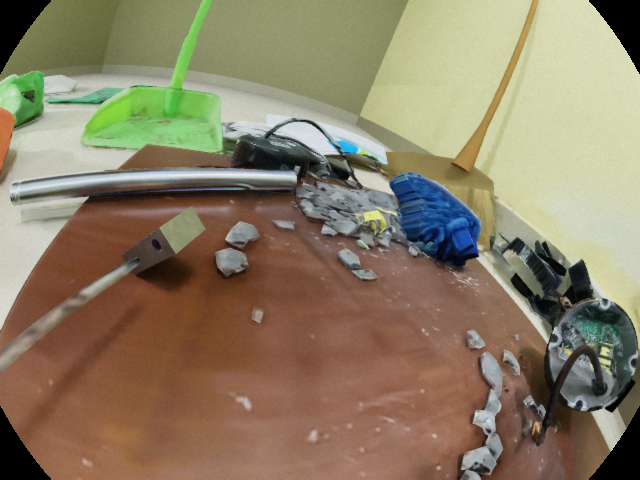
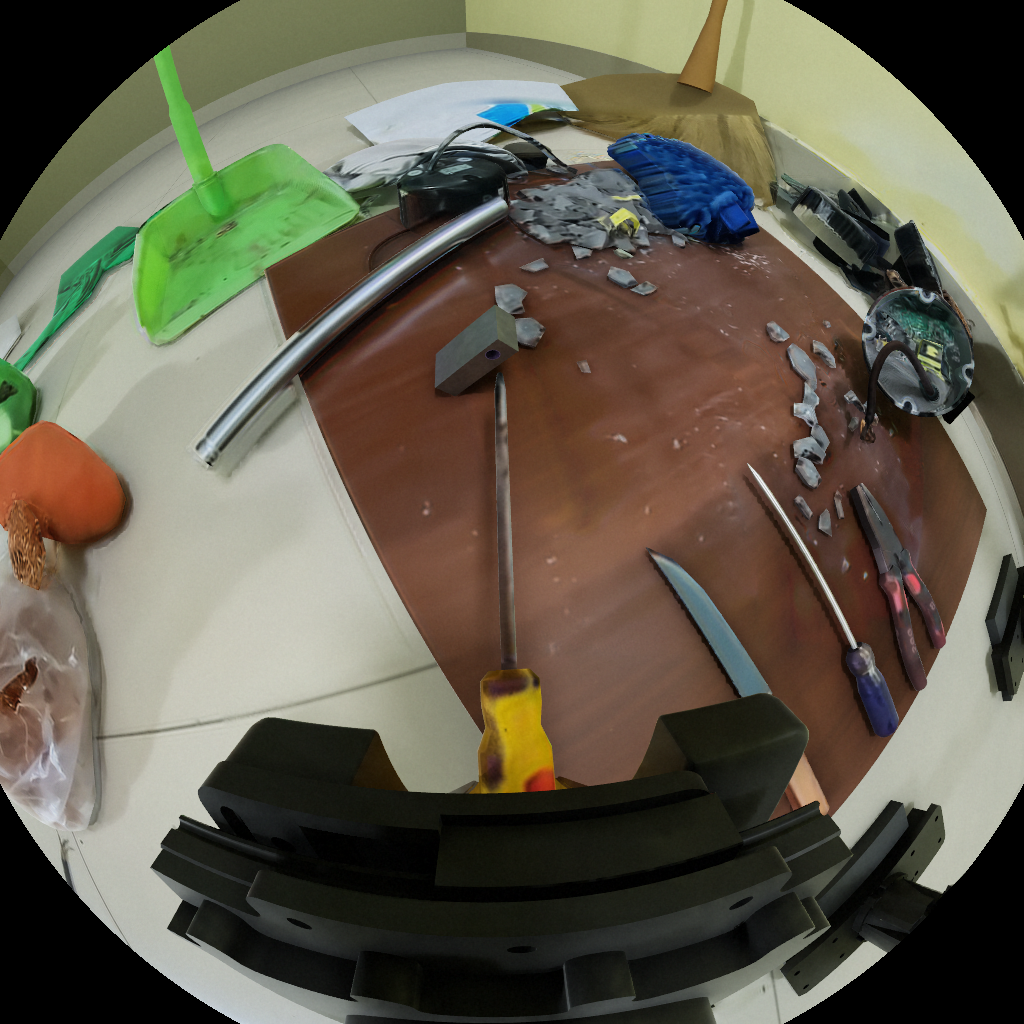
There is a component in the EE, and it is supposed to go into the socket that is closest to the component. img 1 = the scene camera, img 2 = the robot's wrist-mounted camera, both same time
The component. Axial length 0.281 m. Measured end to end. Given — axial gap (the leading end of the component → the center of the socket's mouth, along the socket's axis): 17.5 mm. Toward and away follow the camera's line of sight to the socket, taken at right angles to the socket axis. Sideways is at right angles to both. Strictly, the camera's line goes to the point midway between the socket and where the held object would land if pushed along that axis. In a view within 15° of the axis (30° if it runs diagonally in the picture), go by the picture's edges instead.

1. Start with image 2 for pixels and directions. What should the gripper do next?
Tilt the component's tail end 5° to the far side, pivoting on its leading end. Move the component 3.2 mm left and 3.0 mm to the far side. Then slide it straight in.
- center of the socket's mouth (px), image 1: (156, 245)
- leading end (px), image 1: (138, 260)
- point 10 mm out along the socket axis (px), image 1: (144, 254)
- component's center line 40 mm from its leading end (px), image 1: (78, 303)
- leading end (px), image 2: (499, 374)
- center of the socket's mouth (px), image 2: (492, 354)
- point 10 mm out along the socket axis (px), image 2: (493, 367)
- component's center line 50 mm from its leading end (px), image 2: (504, 449)
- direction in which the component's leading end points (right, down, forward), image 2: [-0.06, -0.91, 0.41]
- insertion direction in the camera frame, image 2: [-0.08, -0.94, 0.32]
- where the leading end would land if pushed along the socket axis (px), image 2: (497, 350)
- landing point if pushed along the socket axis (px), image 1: (160, 243)
